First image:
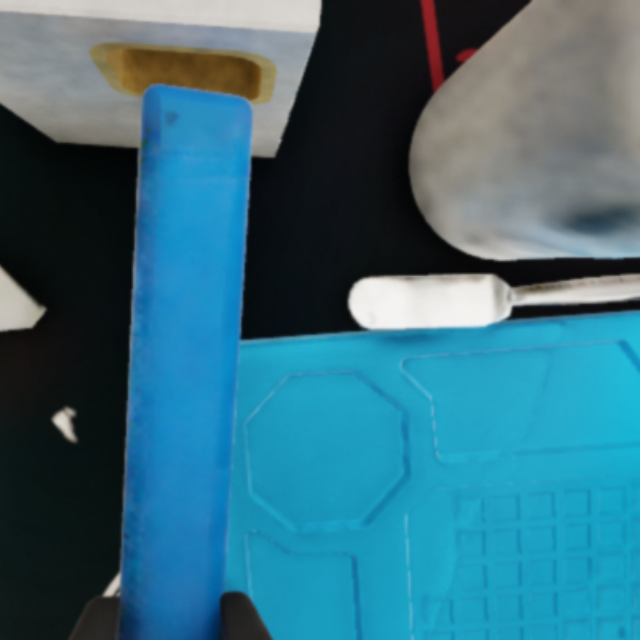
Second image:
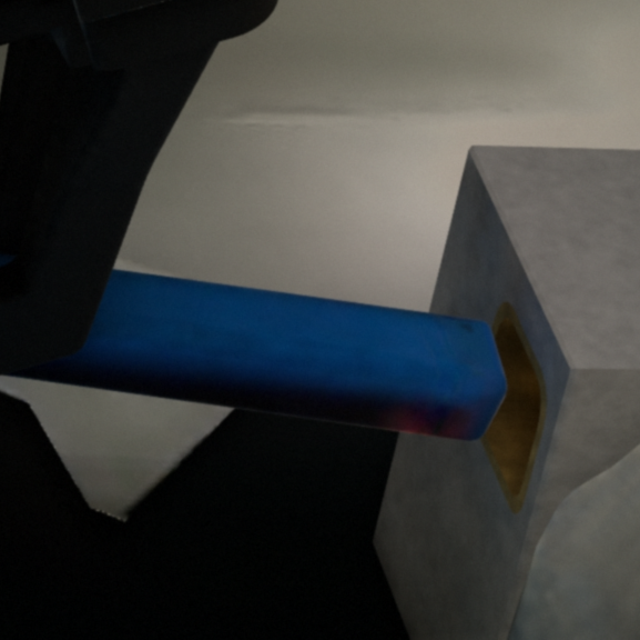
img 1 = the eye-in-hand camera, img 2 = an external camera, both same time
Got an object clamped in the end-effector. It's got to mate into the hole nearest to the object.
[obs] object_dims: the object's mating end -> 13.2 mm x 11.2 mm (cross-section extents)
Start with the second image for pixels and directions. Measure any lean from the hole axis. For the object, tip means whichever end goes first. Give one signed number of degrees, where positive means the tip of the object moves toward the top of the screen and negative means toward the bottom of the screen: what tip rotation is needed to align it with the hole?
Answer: 7

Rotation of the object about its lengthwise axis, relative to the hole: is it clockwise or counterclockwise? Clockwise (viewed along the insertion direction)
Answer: clockwise

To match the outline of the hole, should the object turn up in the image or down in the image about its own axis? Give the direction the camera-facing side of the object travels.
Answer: up

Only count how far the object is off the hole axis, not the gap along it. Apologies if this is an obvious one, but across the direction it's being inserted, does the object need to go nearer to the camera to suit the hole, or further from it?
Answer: further

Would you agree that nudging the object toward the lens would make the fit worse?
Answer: Yes

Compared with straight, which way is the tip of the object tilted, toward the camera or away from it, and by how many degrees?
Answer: Away from the camera, 7°

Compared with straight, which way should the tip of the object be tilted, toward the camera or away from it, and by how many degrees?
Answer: Toward the camera, 7°
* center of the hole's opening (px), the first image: (187,77)
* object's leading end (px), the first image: (197,101)
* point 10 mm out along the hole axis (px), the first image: (182,156)
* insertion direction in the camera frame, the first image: [0.07, -0.99, -0.11]
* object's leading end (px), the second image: (490,381)
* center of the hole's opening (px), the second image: (510,404)
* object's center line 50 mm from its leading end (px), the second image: (115,329)
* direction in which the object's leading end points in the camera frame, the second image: [0.90, 0.13, 0.42]
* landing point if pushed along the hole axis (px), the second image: (522,381)
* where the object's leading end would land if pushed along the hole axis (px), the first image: (199,64)

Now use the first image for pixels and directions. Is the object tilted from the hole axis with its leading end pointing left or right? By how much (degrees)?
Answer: 0°

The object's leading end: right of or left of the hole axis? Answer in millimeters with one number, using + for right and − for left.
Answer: 1.4

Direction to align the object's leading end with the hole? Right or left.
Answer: left

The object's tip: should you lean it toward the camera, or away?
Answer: toward

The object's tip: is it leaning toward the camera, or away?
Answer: away
